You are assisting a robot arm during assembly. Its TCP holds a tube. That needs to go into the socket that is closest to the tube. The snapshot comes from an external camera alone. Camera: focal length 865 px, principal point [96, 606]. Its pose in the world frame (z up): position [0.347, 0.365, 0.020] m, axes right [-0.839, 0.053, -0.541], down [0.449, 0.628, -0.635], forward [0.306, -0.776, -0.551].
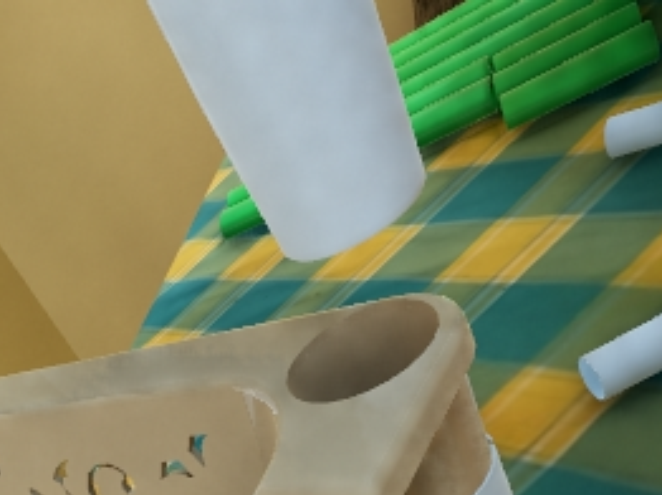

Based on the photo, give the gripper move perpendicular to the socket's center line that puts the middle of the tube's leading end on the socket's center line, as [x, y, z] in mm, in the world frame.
[5.5, 6.9, 0.0]
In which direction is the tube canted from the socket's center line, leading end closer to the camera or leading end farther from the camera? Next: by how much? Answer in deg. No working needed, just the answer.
1° closer
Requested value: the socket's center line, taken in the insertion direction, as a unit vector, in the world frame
[0.00, 0.00, -1.00]
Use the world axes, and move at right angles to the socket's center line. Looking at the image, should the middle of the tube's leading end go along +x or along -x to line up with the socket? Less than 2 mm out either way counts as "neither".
+x
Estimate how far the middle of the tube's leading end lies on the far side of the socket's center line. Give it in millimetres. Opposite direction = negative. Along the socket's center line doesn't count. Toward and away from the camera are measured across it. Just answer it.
+7
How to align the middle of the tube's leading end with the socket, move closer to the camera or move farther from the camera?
closer
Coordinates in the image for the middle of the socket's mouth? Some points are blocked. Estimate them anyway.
[359, 351]
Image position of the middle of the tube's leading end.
[352, 215]
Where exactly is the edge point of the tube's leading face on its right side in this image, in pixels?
[425, 173]
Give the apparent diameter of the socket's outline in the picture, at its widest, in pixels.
168
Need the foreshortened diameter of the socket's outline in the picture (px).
76
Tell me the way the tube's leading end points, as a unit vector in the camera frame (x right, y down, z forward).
[0.54, 0.64, 0.54]
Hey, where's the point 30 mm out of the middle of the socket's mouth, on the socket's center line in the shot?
[228, 72]
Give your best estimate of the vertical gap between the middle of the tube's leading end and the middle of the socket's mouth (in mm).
10
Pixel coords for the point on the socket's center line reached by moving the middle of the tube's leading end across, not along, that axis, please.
[320, 268]
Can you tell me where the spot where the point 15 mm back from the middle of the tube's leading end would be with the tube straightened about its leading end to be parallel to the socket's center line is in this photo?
[291, 73]
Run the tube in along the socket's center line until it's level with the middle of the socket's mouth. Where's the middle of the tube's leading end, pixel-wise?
[387, 298]
